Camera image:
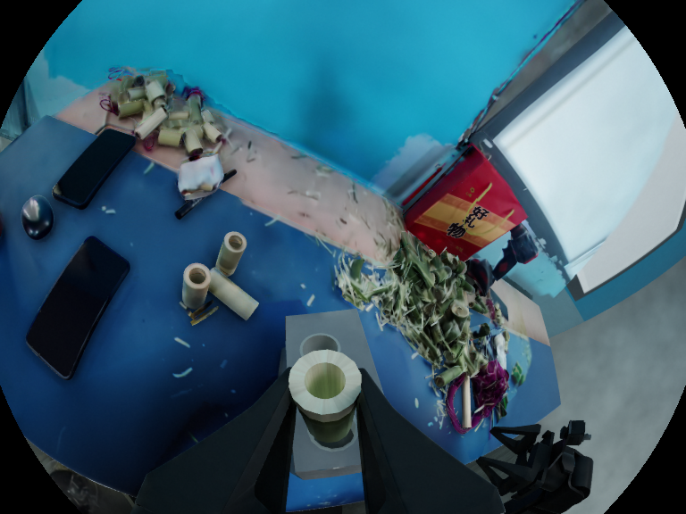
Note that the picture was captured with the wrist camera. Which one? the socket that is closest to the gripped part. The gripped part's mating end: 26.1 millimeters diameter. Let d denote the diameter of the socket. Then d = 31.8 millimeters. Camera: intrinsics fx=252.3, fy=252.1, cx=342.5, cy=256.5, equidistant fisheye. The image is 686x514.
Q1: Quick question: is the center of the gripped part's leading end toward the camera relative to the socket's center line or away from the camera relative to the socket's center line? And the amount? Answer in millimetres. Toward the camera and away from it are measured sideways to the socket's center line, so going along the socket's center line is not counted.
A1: Toward, 7.1 mm
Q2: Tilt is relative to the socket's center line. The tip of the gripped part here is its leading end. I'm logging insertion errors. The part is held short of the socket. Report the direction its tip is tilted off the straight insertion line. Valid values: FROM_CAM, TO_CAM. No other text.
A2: FROM_CAM
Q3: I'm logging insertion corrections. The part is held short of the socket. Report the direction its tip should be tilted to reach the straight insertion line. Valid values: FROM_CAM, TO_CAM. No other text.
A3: TO_CAM
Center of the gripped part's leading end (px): [329, 422]
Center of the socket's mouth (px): [333, 428]
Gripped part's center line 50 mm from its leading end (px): [325, 393]
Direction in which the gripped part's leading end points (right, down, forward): [-0.02, 0.79, 0.62]
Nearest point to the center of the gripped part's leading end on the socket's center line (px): [332, 411]
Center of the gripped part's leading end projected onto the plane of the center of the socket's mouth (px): [330, 437]
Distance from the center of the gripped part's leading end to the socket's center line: 7.5 mm
